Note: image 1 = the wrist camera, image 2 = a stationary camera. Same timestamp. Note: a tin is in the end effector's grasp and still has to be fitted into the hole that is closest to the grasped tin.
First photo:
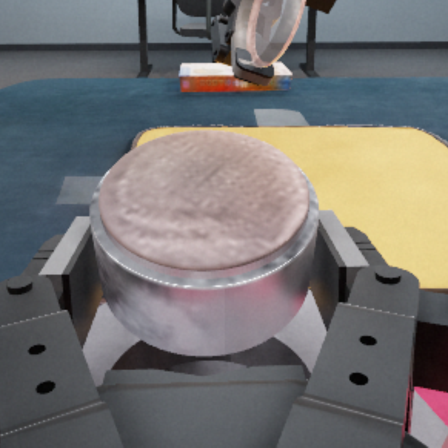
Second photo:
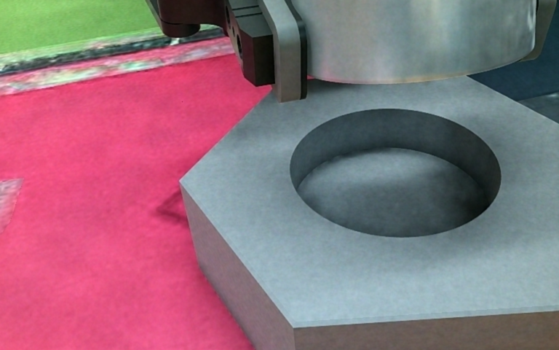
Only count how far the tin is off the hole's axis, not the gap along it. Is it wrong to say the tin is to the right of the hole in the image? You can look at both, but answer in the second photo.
No
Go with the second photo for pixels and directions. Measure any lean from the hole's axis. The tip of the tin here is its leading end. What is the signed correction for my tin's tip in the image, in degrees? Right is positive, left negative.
-7°
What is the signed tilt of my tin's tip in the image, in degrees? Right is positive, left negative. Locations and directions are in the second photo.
7°
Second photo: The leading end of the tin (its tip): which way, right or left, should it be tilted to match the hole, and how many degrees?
Left, 7°
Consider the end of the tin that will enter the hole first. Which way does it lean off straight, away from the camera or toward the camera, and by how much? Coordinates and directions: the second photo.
Toward the camera, 15°
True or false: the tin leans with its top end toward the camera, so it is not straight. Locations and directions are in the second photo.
False
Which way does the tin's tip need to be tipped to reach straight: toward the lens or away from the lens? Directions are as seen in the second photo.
Away from the lens, by 15°.
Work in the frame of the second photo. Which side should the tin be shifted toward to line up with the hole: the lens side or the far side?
the far side
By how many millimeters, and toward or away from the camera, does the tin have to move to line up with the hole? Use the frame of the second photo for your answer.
4.2 mm away from the camera.
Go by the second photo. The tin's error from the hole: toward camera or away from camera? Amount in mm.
Toward camera, 4.2 mm.
